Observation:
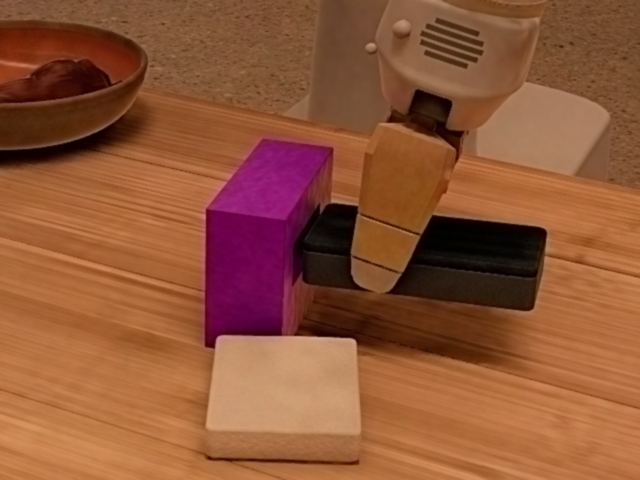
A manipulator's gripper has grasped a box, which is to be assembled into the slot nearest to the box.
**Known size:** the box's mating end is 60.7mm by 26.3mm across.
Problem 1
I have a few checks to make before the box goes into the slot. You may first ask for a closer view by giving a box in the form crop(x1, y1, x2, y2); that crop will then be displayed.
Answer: crop(190, 0, 580, 390)
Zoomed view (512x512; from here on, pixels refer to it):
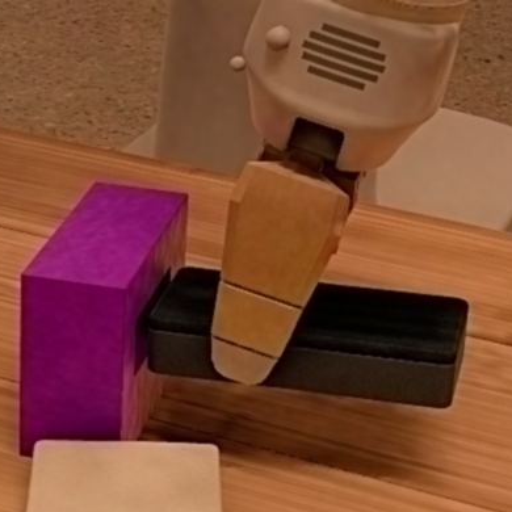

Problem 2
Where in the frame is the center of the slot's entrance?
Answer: [153, 320]

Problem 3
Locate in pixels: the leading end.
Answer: [162, 317]

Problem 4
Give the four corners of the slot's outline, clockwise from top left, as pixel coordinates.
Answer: [171, 264], [168, 319], [133, 378], [136, 320]

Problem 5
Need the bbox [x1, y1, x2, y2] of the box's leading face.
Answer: [145, 266, 177, 371]

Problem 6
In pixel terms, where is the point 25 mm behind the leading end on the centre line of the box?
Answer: [217, 324]

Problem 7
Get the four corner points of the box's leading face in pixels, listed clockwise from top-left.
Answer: [177, 266], [176, 318], [145, 371], [147, 316]

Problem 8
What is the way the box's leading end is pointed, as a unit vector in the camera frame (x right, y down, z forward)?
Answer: [-0.97, -0.12, 0.20]

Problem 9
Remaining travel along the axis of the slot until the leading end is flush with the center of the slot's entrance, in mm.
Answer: 4.6 mm

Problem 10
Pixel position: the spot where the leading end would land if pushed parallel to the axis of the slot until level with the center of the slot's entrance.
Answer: [151, 315]

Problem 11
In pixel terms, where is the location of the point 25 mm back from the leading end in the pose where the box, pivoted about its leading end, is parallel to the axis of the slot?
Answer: [217, 325]

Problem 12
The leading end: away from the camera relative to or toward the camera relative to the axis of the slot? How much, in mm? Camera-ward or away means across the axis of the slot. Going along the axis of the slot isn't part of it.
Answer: Hard to tell from this view: probably between 5.0 mm toward and 7.0 mm away. A closer look or another angle would help.

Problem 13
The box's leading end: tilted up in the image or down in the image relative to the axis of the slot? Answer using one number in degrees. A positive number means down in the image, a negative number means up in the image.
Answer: 1

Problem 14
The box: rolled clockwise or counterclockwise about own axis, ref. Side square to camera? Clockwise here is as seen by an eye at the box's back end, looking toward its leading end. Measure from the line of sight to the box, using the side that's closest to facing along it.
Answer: counterclockwise

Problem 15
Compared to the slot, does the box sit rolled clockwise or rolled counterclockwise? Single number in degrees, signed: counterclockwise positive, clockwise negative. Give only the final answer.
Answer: -1

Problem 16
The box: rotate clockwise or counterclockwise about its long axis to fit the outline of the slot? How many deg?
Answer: counterclockwise, 1 degree

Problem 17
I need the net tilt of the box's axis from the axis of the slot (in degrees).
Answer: 1 degree

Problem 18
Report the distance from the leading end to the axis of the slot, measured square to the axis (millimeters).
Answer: 3.9 mm
